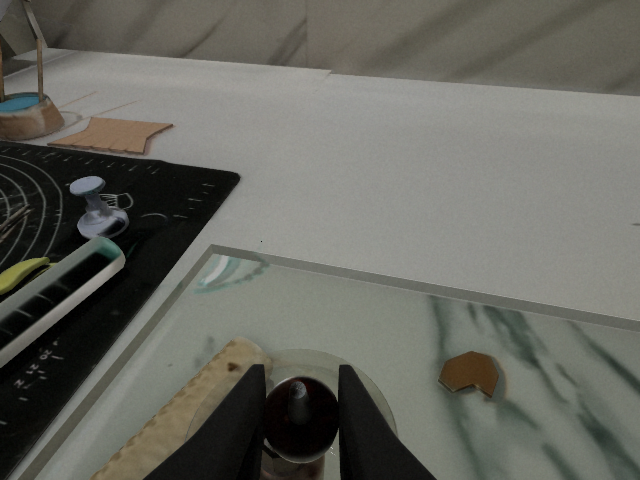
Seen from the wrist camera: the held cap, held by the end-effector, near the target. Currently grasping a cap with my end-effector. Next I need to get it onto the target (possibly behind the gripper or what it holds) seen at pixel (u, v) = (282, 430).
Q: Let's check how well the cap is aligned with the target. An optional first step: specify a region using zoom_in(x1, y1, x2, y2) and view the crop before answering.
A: zoom_in(230, 200, 480, 450)
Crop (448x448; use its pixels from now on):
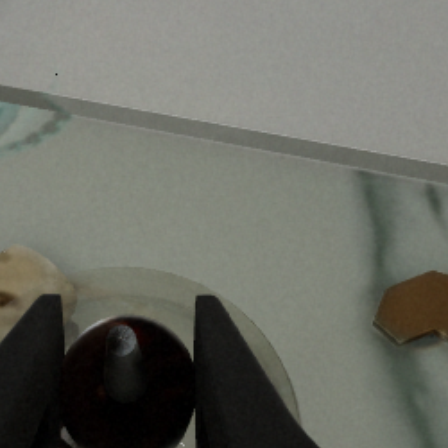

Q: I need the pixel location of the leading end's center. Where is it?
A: [129, 400]

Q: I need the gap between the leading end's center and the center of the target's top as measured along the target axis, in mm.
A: 2.6 mm

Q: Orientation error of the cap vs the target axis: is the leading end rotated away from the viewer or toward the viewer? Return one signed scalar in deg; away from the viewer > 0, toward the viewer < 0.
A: 17

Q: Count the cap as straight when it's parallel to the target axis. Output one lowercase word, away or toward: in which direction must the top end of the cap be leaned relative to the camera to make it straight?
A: away

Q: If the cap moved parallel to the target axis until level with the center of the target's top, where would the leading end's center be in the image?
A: [129, 408]

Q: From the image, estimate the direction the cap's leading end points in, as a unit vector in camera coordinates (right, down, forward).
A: [-0.02, 0.55, 0.83]

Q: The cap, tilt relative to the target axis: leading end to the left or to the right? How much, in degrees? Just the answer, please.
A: right, 2°

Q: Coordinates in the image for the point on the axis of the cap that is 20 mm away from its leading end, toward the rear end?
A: [125, 377]

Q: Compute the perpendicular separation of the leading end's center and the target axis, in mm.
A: 5.9 mm
